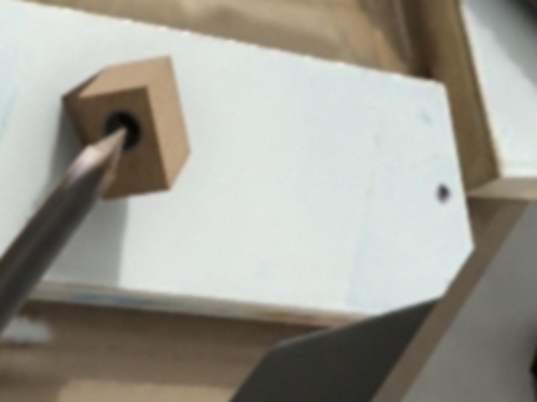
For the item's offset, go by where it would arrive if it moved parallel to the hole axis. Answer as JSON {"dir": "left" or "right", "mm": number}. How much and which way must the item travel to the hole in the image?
{"dir": "left", "mm": 1.9}

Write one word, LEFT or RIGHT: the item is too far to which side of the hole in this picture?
RIGHT

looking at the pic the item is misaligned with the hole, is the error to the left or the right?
to the right

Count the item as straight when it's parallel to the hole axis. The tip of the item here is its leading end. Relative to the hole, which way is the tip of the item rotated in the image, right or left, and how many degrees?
Right, 8 degrees

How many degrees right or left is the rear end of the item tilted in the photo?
8° left.

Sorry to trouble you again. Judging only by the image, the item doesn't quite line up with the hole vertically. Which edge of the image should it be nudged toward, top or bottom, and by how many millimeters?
Bottom, 2.4 mm

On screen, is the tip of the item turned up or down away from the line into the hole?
up

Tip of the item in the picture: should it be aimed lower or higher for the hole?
lower

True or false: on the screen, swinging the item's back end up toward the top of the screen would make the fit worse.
False
